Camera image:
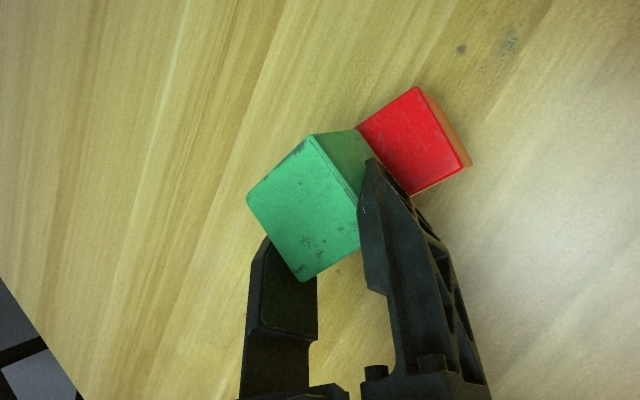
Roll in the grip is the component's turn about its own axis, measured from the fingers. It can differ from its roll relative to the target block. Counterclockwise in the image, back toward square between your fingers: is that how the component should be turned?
No

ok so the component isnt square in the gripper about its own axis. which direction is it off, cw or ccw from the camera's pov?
ccw

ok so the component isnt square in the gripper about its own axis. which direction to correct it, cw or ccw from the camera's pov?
cw

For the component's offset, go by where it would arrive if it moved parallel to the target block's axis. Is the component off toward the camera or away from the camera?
away from the camera

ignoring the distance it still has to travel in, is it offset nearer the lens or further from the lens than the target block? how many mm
further from the lens, 21.4 mm

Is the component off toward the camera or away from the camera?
away from the camera

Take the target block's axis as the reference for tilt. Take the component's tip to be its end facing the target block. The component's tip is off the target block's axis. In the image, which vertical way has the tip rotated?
Up

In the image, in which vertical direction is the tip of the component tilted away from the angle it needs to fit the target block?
Up

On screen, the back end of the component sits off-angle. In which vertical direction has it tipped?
Down

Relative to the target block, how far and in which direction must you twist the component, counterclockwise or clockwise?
Twist it 6° clockwise.

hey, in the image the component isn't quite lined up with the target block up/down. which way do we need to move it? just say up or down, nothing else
up

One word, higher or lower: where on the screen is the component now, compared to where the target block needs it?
lower

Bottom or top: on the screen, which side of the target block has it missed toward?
bottom
